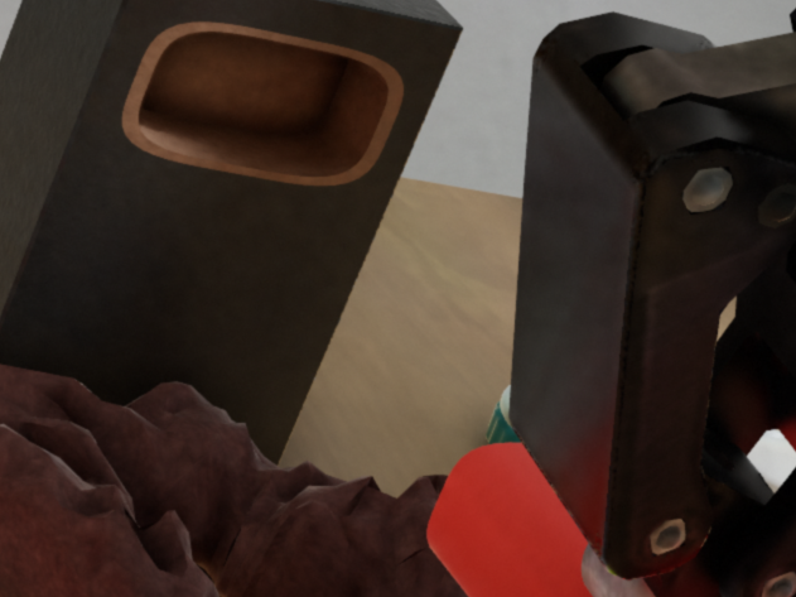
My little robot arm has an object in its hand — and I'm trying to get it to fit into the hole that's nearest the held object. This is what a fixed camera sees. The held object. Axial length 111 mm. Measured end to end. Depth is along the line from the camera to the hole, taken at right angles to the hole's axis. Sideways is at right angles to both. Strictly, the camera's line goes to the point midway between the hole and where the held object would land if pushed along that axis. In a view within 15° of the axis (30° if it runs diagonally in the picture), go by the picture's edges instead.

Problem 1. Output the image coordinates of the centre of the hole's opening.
(264, 105)
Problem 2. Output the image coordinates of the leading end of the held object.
(559, 512)
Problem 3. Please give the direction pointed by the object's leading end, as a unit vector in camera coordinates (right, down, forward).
[-0.38, -0.45, 0.80]
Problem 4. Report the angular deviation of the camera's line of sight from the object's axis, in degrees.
45
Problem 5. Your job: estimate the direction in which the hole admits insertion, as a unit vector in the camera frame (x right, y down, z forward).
[-0.37, -0.45, 0.81]
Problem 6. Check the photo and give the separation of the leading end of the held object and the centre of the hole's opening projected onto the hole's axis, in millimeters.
108.0
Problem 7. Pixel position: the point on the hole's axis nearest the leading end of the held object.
(561, 458)
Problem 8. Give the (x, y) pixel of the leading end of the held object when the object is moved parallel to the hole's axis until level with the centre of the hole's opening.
(265, 153)
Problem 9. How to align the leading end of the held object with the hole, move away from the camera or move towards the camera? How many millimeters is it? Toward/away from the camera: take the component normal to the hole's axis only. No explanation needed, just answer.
7.5 mm towards
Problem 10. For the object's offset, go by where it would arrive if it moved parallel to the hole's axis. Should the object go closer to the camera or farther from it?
Closer
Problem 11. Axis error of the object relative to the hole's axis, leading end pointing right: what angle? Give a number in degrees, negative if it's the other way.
-1
